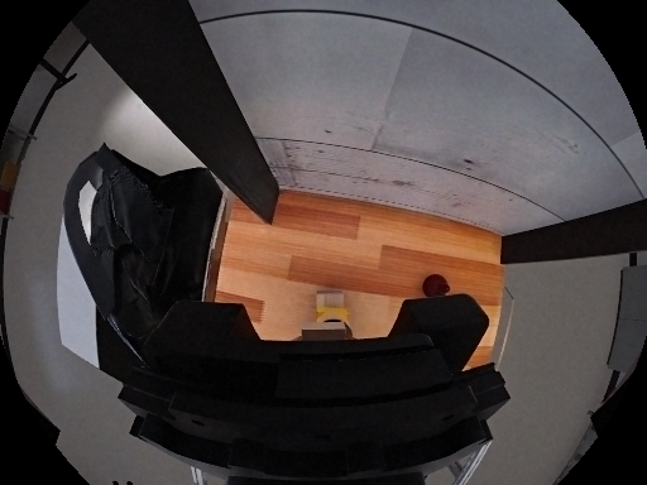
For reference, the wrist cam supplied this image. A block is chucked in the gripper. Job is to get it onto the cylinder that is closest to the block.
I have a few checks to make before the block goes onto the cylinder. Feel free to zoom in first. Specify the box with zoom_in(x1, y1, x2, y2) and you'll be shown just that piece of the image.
zoom_in(260, 270, 390, 400)
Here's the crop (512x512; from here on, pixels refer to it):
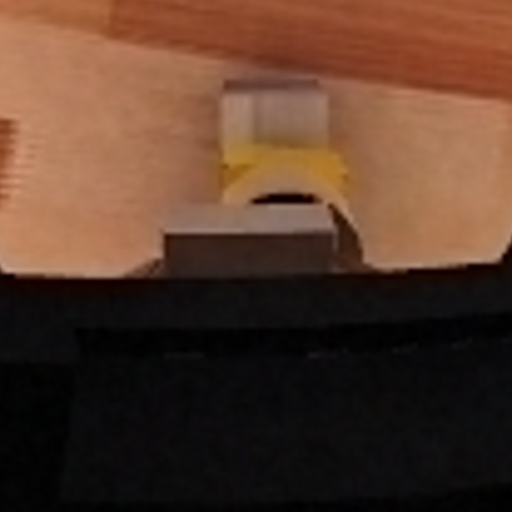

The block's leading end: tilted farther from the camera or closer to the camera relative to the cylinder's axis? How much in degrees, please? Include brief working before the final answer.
If it were straight, the block would be seen about 17° from end-on
It's seen about 24° from end-on
Its rear end leans 24 - 17 = 7° farther from the camera, so its leading end points closer to the camera
Final answer: closer, 7°

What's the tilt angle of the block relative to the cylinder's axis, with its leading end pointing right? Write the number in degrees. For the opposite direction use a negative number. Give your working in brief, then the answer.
Leading end at (248, 275)
10 mm back along its center line: (249, 297)
If it were straight, that would be at (247, 291)
The difference has a component of 0.9 px right
At about 5.68 px/mm, that's 0.9 / 5.68 = 0.2 mm
Its rear end leans asin(0.2 / 10) = 1° that way, so its leading end points left
Final answer: -1

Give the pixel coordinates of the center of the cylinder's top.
(286, 266)

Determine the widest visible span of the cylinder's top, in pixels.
160 px

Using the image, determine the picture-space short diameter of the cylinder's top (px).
147 px

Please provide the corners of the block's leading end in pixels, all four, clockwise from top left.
(166, 204), (327, 201), (326, 339), (171, 342)

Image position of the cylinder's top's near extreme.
(282, 190)

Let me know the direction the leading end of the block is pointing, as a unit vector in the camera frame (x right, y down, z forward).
[-0.02, 0.00, 1.00]

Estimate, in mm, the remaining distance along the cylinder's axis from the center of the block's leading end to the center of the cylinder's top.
Hard to tell from this far: roughly 0 to 8 mm. A closer look would help.

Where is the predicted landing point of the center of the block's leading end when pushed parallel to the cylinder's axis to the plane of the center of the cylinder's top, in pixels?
(248, 269)
